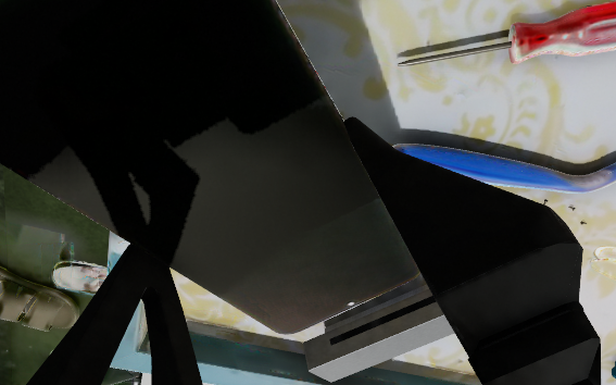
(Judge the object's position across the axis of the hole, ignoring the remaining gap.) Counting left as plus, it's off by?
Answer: 10 mm

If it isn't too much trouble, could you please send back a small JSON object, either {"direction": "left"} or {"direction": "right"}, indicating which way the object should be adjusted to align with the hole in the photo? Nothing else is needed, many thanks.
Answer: {"direction": "right"}

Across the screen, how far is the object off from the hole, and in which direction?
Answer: 10 mm to the left

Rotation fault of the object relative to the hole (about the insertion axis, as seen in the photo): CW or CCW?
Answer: CCW

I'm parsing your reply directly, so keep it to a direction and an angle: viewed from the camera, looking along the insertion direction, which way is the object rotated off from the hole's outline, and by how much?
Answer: counterclockwise 2°

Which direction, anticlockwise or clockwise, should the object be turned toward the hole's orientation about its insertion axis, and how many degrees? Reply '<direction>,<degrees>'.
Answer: clockwise,2

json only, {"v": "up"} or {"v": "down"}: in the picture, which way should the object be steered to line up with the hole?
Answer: {"v": "up"}

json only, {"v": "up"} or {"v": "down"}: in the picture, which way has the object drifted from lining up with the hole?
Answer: {"v": "down"}
